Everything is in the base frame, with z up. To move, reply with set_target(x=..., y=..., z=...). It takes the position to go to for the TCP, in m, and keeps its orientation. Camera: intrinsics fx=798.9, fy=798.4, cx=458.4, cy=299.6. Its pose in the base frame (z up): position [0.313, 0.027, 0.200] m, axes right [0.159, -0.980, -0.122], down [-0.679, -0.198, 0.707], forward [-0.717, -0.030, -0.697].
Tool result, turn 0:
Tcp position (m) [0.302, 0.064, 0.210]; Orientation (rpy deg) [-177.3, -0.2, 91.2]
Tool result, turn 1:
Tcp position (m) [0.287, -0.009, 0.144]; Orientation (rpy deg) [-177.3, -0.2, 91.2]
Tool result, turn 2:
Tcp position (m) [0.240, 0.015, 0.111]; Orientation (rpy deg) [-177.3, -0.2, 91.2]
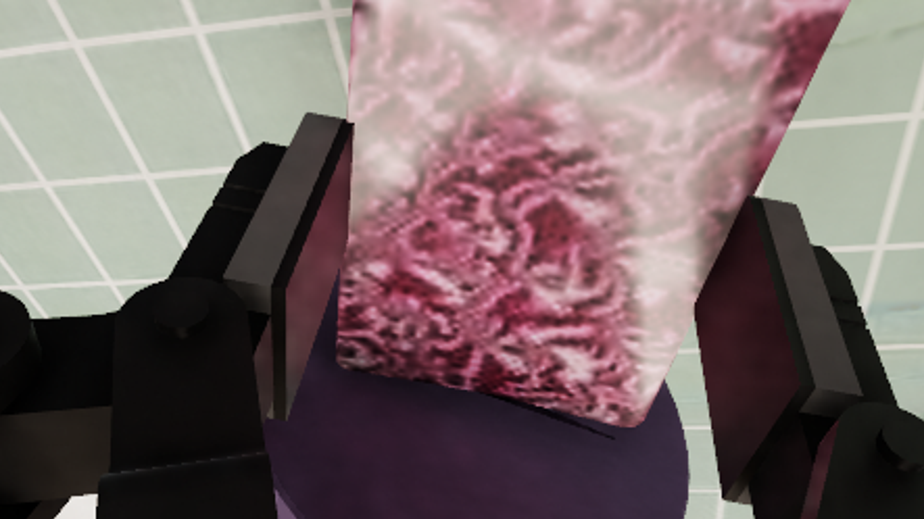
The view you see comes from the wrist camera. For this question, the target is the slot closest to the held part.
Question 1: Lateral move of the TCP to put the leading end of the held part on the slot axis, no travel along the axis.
set_target(x=0.240, y=0.014, z=0.105)

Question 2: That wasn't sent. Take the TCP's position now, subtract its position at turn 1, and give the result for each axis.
[-0.047, 0.024, -0.033]

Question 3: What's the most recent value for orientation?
[-177.3, -0.2, 91.2]
